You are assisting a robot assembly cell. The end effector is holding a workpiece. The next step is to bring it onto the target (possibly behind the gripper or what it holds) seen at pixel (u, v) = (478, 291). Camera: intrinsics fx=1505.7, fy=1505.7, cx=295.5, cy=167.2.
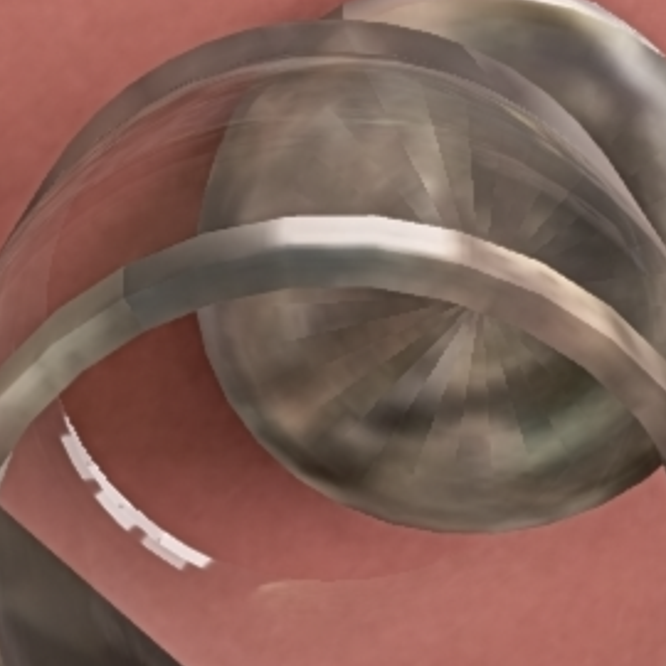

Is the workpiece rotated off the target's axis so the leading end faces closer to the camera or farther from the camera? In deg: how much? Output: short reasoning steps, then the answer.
If it were straight, the workpiece would be seen about 21° from end-on
It's seen about 22° from end-on
Its back end leans 22 - 21 = 1° farther from the camera, so its leading end points closer to the camera
=> 1 degree closer
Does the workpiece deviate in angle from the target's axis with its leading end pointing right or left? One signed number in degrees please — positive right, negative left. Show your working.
Leading end at [331, 329]
50 mm back along its center line: [333, 549]
If it were straight, that would be at [330, 537]
The difference has a component of 1.5 px right
At about 11.48 px/mm, that's 1.5 / 11.48 = 0.1 mm
Its back end leans asin(0.1 / 50) = 0° that way
=> 0
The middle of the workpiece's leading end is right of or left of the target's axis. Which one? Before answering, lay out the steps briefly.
Leading end at [331, 329], target at [478, 291]
Gap along the axis ≈ 2.2 mm
Pushed straight on, it lands at [331, 322]
Its miss has a component of 150.5 px left
Scale that way ≈ 8.36 px/mm
Offset = 150.5 / 8.36 = 18.0 mm
=> Left
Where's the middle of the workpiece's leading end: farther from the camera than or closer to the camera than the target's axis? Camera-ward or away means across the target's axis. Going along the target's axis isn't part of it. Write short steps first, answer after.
Leading end at [331, 329], target at [478, 291]
Gap along the axis ≈ 2.2 mm
Pushed straight on, it lands at [331, 322]
Its miss has a component of 11.9 px farther from the camera
Scale that way ≈ 7.86 px/mm
Offset = 11.9 / 7.86 = 1.5 mm
=> Farther
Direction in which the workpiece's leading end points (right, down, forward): [0.02, -0.28, 0.96]
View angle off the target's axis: 20 degrees
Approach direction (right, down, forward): [0.02, -0.26, 0.97]
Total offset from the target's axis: 18.1 mm
